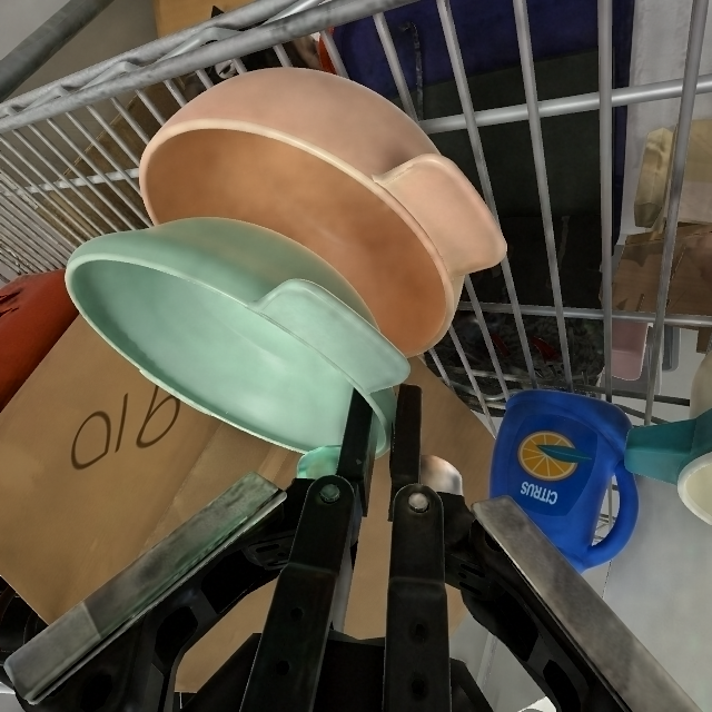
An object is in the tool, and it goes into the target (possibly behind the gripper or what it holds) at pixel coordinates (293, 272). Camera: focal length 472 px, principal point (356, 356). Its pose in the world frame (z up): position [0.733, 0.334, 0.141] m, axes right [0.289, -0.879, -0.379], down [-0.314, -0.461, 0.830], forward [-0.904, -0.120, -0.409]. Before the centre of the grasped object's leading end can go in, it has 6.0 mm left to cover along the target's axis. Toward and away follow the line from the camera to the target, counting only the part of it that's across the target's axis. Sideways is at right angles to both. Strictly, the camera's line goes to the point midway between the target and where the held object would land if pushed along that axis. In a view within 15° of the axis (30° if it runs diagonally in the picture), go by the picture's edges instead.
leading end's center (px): (280, 298)
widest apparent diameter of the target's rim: 336 px
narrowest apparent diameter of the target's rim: 171 px
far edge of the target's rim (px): (263, 324)
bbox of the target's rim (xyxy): [145, 131, 446, 359]
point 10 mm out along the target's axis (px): (281, 293)
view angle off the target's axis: 60°
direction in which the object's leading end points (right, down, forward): [0.39, -0.81, 0.45]
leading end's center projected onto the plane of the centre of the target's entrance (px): (286, 286)
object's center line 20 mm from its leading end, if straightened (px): (255, 341)
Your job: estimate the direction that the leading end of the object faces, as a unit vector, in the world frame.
[-0.04, -0.02, -1.00]
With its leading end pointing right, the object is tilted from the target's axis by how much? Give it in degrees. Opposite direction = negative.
1
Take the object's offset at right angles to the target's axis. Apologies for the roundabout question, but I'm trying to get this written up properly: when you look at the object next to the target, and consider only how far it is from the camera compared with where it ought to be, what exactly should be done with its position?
Move it closer to the camera
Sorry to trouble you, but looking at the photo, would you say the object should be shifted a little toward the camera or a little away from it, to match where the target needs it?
toward
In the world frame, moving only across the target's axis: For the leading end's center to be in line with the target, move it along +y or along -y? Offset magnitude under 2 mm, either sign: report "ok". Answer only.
ok
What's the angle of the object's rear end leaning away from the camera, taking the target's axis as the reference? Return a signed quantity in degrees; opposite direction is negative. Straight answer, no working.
-2
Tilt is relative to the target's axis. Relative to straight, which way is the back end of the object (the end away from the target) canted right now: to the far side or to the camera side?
Camera side
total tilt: 3°
